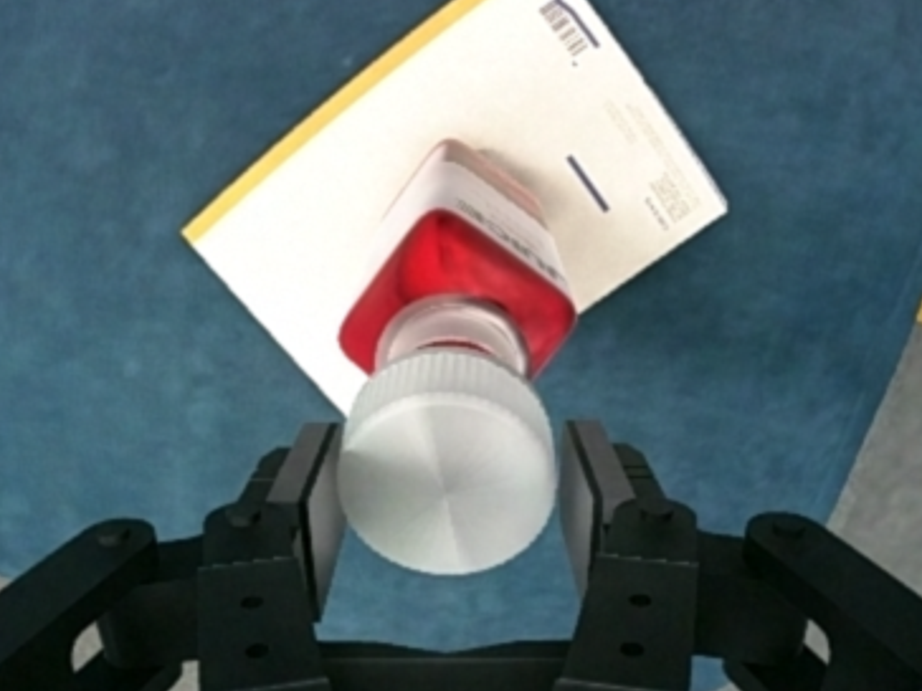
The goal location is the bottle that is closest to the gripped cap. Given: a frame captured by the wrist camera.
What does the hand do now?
Shift the gripped cap 8.6 mm away from the camera. Then push it straight on.

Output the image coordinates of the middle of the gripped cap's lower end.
(448, 438)

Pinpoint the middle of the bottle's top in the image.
(451, 403)

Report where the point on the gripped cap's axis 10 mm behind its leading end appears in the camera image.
(447, 466)

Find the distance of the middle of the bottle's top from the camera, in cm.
19.6 cm

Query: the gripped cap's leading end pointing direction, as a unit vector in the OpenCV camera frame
[0.01, -0.50, 0.87]

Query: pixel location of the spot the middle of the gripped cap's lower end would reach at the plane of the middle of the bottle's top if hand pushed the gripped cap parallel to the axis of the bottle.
(450, 370)

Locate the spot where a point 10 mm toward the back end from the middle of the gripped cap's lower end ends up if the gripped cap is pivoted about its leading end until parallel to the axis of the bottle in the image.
(447, 465)

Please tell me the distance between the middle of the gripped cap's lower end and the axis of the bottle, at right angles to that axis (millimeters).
8.6 mm
